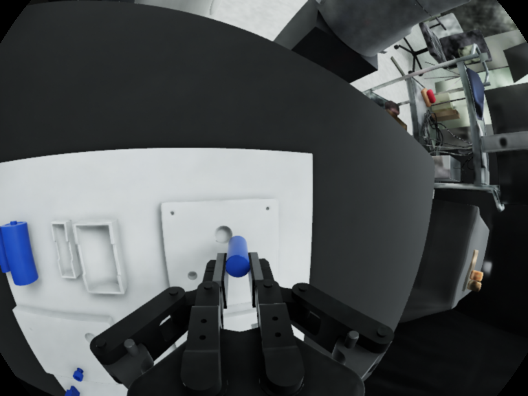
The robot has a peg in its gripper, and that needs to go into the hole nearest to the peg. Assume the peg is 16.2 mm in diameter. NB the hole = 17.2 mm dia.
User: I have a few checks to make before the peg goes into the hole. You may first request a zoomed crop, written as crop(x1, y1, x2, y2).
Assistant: crop(180, 180, 290, 290)
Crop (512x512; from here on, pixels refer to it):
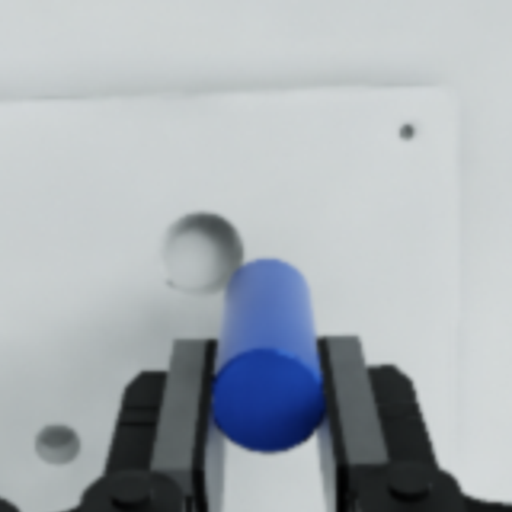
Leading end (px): [267, 299]
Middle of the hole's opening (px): [201, 255]
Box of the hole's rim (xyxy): [158, 212, 243, 296]
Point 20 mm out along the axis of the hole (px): [222, 280]
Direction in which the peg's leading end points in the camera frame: [-0.12, -0.08, 0.99]
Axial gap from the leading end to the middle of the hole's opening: 16.8 mm
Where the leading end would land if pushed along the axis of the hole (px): [245, 277]
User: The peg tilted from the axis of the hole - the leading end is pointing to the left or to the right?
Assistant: Right
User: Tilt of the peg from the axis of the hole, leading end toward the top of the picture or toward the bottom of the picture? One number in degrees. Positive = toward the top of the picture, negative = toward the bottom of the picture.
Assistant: 1
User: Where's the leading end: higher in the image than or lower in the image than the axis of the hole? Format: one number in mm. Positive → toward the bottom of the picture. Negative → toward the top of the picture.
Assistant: 5.2
